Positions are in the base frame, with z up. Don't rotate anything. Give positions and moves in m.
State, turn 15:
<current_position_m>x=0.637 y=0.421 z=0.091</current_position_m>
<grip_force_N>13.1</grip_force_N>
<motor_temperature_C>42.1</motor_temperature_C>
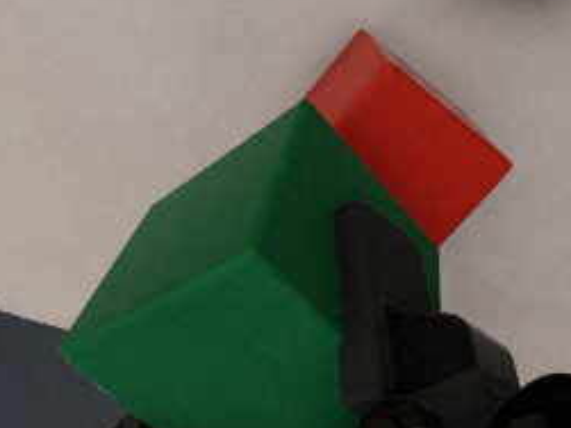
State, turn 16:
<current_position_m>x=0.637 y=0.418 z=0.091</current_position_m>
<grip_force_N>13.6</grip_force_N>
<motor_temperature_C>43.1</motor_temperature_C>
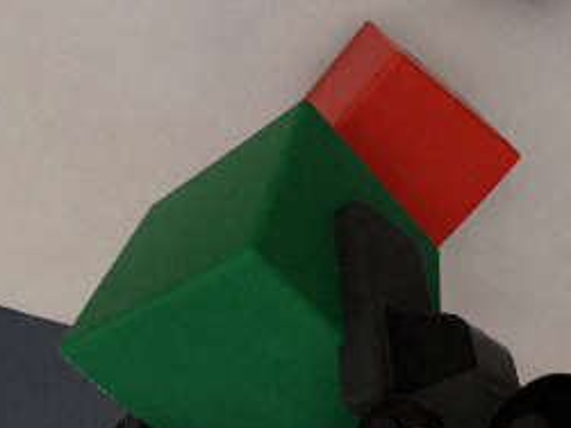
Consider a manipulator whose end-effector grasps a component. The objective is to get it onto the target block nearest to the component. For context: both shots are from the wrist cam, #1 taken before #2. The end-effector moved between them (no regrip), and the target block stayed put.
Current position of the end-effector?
x=0.637 y=0.418 z=0.091
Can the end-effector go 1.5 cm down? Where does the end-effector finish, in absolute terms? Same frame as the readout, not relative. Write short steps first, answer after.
Now at x=0.637 y=0.418 z=0.091
Move by x=0.000 y=0.000 z=-0.015
x: 0.637 + 0.000 = 0.637
y: 0.418 + 0.000 = 0.418
z: 0.091 - 0.015 = 0.076
Answer: x=0.637 y=0.418 z=0.076
